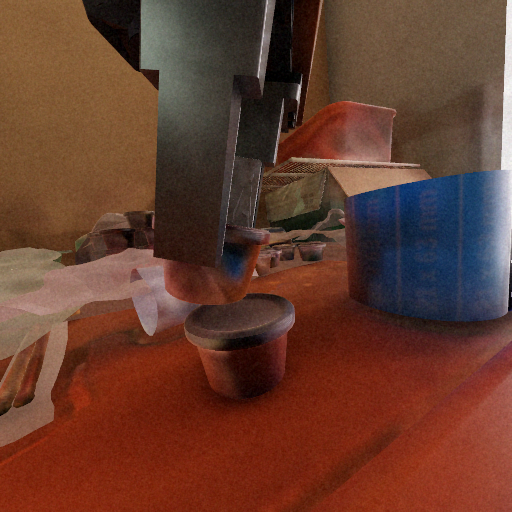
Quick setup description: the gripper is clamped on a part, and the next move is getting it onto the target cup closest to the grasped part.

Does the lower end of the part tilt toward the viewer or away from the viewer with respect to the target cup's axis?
Away
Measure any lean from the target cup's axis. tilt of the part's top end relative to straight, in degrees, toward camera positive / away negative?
+4°
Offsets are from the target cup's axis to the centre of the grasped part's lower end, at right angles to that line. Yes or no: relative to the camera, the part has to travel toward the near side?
Yes
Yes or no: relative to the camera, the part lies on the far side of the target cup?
Yes
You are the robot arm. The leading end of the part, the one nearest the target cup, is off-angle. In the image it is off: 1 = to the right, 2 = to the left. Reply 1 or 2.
2
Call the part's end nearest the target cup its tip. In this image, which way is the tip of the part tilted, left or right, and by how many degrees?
Left, 14 degrees
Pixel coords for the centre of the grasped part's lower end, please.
(207, 290)
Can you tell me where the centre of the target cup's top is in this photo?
(239, 308)
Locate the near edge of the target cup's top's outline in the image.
(248, 333)
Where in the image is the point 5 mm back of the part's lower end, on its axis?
(209, 277)
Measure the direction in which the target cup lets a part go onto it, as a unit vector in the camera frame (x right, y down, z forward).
[0.10, 0.99, 0.12]
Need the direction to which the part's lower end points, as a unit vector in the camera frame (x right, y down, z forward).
[-0.15, 0.98, 0.14]
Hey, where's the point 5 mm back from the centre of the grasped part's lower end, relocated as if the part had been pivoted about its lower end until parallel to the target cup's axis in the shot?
(205, 277)
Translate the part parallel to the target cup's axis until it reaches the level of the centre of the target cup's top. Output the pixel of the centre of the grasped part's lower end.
(210, 310)
